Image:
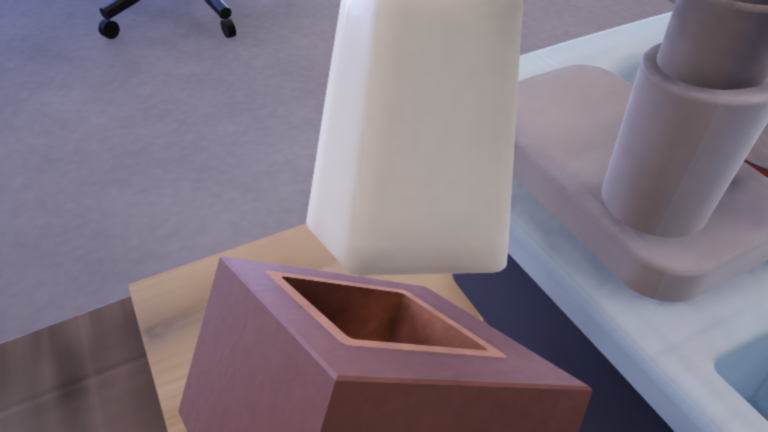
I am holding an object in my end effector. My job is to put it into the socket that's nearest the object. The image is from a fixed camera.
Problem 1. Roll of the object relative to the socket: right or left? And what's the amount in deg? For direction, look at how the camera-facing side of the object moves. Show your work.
Across its leading end, its midline runs from (324, 251) to (467, 250)
Matched to the socket, that would run from (329, 255) to (460, 247)
So it's rolled about 10° left
Answer: 10° left
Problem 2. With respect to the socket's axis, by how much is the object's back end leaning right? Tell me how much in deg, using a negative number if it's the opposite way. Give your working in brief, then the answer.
Leading end at (399, 251)
50 mm back along its center line: (425, 23)
If it were straight, that would be at (464, 35)
The difference has a component of 40.5 px left
At about 4.67 px/mm, that's 40.5 / 4.67 = 8.7 mm
Its back end leans asin(8.7 / 50) = 10° that way, so its leading end points right
Answer: -10
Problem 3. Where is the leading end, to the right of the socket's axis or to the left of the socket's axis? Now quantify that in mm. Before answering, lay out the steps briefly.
Leading end at (399, 251), socket at (381, 311)
Gap along the axis ≈ 14.7 mm
Pushed straight in, it lands at (380, 311)
Its miss has a component of 0.7 px left
Scale that way ≈ 4.35 px/mm
Offset = 0.7 / 4.35 = 0.2 mm
Answer: 0.2 mm left
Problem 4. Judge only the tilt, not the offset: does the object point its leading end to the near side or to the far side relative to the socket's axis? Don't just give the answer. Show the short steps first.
If it were straight, the object would be seen about 81° from end-on
It's seen about 74° from end-on
Its back end leans 81 - 74 = 7° to the near side, so its leading end points to the far side
Answer: Far side
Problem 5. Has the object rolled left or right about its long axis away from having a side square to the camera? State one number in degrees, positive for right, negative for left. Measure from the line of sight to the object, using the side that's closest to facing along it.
24
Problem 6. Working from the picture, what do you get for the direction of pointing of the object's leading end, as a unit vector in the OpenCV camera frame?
[-0.10, 0.97, 0.22]
